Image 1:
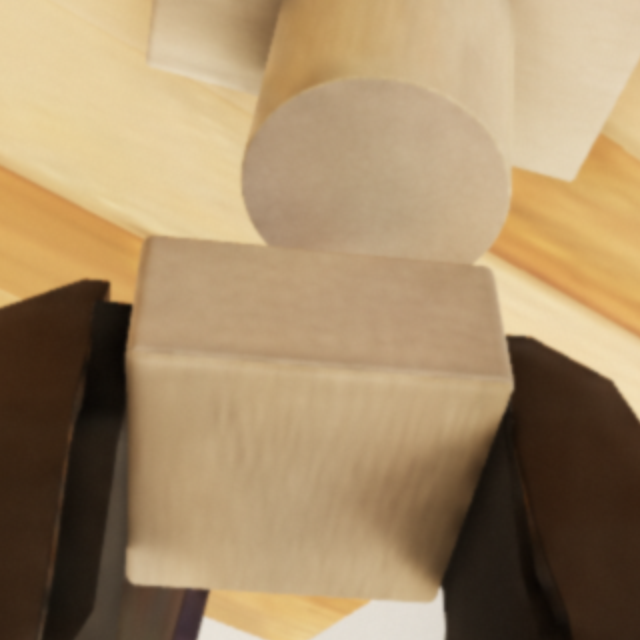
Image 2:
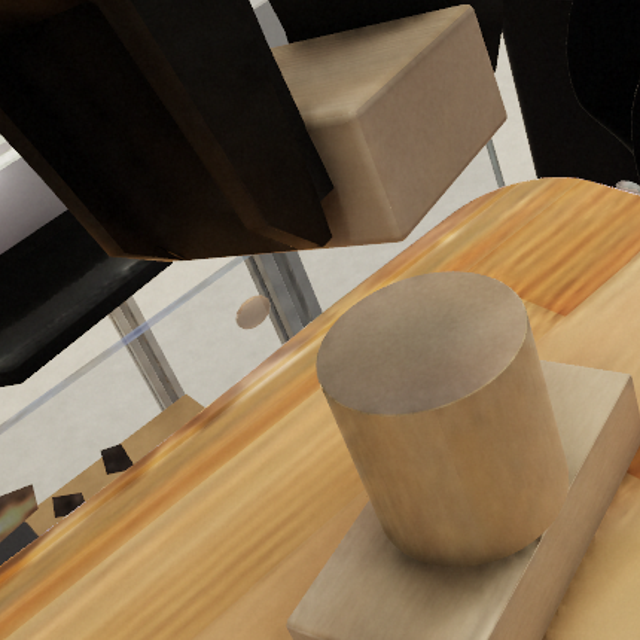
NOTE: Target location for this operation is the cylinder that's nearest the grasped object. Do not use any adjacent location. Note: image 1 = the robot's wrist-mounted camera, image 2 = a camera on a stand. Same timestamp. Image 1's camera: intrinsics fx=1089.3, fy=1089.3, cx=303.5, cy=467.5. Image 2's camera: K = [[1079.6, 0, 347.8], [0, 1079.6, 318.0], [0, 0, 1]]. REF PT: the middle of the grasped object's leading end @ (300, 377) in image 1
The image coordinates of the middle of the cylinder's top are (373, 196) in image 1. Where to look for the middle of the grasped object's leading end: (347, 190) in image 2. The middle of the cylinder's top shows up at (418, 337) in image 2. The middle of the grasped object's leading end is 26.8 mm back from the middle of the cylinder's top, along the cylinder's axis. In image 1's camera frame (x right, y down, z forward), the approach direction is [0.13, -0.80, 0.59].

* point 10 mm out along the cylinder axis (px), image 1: (365, 260)
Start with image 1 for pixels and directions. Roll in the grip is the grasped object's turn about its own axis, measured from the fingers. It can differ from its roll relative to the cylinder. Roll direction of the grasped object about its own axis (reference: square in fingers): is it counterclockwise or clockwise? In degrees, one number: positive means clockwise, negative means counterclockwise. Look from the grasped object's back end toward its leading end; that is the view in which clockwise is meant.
0
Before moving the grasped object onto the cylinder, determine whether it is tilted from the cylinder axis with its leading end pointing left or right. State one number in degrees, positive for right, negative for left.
-7
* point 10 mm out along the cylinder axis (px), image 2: (398, 279)
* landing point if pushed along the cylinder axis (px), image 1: (332, 192)
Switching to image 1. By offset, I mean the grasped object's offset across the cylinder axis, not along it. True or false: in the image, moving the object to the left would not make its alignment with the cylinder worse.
False
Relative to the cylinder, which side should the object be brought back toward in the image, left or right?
Right
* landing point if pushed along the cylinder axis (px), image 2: (408, 360)
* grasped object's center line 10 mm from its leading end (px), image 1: (301, 456)
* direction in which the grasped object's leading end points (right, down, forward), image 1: [-0.01, -0.75, 0.66]
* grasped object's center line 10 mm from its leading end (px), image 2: (317, 112)
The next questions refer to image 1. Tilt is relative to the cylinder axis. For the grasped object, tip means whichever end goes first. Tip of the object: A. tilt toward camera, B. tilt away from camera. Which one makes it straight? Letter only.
A
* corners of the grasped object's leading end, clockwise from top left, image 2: (178, 264), (304, 150), (511, 118), (405, 245)
